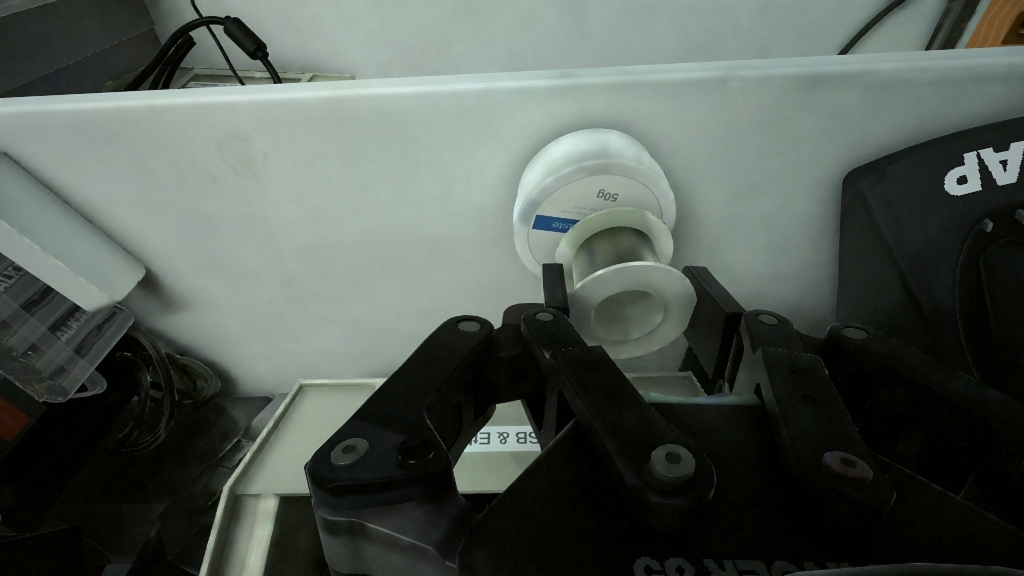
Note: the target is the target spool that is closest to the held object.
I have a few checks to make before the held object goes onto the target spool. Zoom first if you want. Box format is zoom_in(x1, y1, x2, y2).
zoom_in(430, 70, 750, 390)
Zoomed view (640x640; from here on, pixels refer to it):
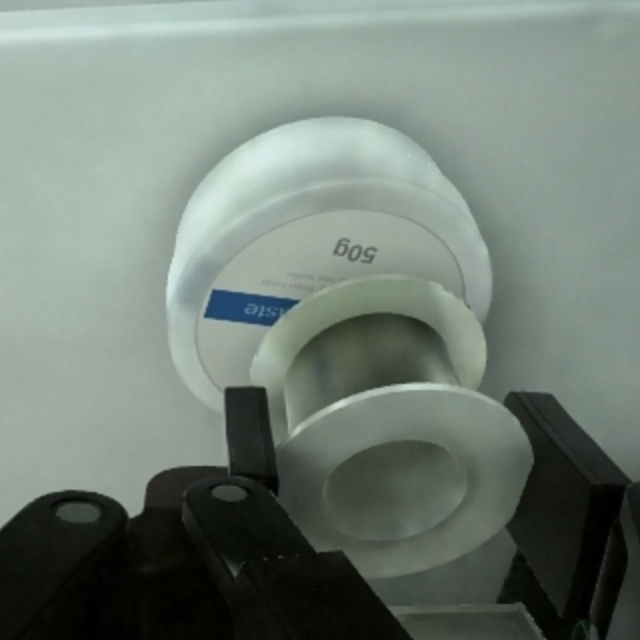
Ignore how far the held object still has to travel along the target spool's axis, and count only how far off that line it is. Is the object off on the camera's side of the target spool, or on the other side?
the other side
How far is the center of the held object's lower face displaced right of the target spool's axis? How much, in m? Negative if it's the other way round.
0.005
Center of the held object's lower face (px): (364, 372)
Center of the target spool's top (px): (327, 324)
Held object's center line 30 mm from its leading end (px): (390, 485)
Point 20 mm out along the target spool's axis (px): (341, 393)
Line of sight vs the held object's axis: 39°
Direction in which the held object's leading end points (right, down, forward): [0.02, -0.67, 0.74]
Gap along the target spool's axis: 0.002 m
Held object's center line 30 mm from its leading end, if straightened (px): (392, 485)
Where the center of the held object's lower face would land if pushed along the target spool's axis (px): (363, 366)
